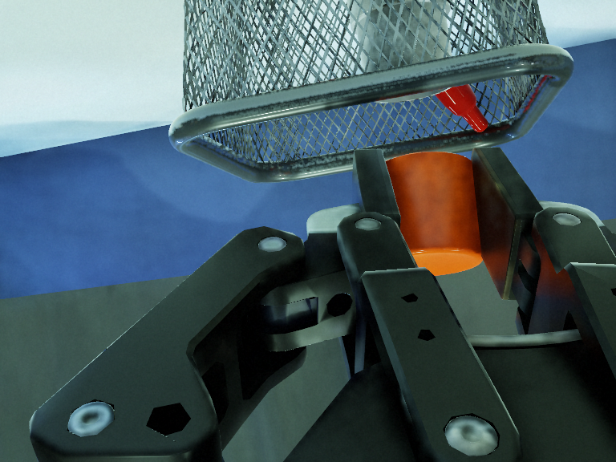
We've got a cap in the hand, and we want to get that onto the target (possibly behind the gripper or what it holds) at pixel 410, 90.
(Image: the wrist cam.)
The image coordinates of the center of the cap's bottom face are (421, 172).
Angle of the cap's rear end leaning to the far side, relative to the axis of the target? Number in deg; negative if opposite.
-14.9
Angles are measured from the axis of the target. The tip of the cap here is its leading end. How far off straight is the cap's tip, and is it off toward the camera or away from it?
14.9°, away from the camera
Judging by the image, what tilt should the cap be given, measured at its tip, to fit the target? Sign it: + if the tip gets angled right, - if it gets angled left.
-3.3°
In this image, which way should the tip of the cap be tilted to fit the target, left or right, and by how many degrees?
Left, 3.3 degrees
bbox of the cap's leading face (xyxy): [369, 150, 474, 190]
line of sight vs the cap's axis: 68.2°
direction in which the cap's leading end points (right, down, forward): [-0.03, -0.95, 0.30]
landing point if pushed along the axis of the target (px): (409, 90)
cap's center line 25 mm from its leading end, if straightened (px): (436, 266)
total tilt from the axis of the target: 15.2°
